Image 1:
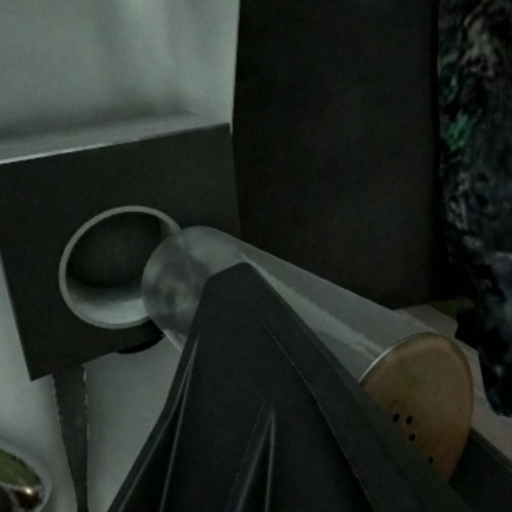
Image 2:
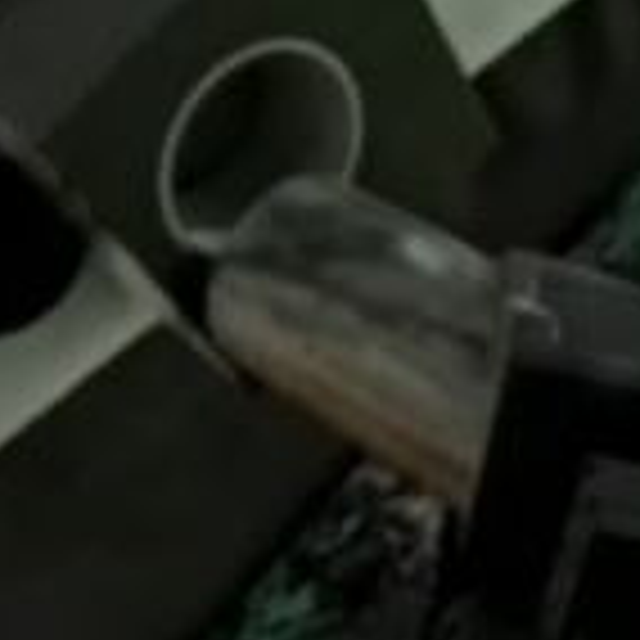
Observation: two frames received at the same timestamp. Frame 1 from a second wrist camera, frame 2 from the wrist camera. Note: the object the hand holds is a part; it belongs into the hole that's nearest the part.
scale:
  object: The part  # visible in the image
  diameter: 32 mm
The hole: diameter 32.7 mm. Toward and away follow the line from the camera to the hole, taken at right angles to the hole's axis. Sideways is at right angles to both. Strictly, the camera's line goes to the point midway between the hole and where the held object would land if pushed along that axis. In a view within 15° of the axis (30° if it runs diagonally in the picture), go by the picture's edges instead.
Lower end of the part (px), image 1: x=194, y=280
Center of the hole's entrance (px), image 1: x=128, y=268
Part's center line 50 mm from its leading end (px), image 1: x=296, y=354
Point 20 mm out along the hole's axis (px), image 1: x=147, y=299
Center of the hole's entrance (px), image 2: x=265, y=156
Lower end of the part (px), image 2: x=289, y=272
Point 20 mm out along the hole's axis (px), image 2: x=349, y=209
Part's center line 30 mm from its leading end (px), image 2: x=432, y=358
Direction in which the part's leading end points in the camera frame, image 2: [-0.66, -0.42, 0.63]
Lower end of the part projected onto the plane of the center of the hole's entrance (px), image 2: x=279, y=264
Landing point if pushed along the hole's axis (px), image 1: x=191, y=276

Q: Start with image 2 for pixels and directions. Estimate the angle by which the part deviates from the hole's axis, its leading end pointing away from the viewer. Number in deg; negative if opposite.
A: -5.4

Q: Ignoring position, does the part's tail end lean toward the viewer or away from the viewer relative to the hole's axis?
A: Away

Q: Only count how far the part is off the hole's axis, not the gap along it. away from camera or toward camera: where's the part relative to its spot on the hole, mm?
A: away from camera, 15 mm

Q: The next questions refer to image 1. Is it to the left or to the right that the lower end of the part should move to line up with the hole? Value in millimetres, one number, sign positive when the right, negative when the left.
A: -18
